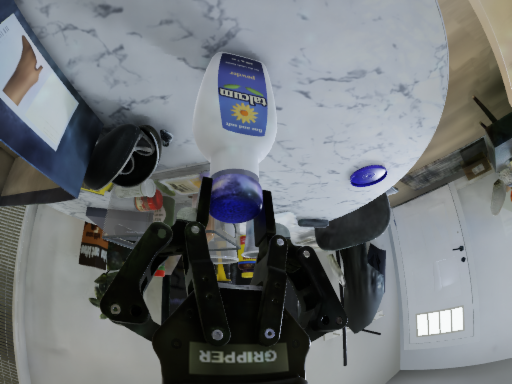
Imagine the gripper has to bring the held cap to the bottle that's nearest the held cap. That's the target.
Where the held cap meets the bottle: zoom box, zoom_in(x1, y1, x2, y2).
zoom_in(160, 130, 270, 240)
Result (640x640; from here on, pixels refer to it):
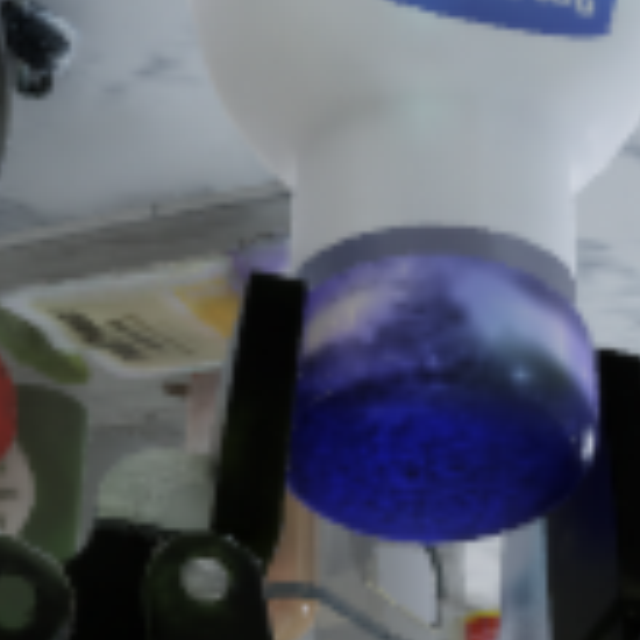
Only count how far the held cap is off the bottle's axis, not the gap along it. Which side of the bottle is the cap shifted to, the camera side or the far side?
The far side, 3 mm.
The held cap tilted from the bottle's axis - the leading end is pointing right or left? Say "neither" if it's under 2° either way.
neither
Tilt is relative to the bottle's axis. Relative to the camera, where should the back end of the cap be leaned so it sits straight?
Away from the camera
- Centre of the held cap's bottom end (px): (433, 360)
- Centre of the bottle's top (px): (431, 300)
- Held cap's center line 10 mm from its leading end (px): (432, 425)
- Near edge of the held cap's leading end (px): (435, 250)
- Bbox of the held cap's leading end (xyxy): [275, 252, 594, 450]
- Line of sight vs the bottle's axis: 62°
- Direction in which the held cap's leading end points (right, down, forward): [-0.04, -0.78, 0.62]
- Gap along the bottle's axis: 7 mm
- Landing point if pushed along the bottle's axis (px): (433, 312)
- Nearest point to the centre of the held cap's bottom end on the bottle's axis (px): (431, 349)
